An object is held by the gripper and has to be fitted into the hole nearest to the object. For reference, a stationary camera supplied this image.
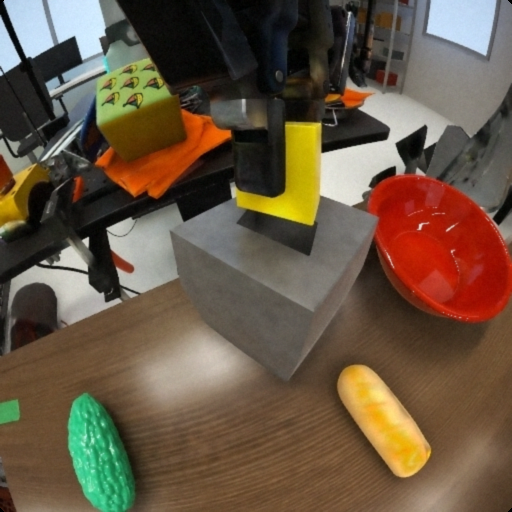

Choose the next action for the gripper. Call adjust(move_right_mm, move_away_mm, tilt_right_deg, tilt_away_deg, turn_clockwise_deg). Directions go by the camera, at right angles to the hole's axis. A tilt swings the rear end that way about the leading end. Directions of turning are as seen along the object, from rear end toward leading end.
adjust(0.4, -0.2, 6, -4, 0)

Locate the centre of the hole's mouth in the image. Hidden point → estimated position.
[278, 222]

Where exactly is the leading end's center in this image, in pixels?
[279, 203]

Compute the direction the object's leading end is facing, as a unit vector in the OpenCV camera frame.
[0.06, 0.83, 0.55]

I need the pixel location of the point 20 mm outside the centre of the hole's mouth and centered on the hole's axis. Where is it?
[281, 185]

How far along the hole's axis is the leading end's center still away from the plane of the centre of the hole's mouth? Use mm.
10.5 mm

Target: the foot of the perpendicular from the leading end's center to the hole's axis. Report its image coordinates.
[280, 203]

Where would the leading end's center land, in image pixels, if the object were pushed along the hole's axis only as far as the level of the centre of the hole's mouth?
[277, 222]
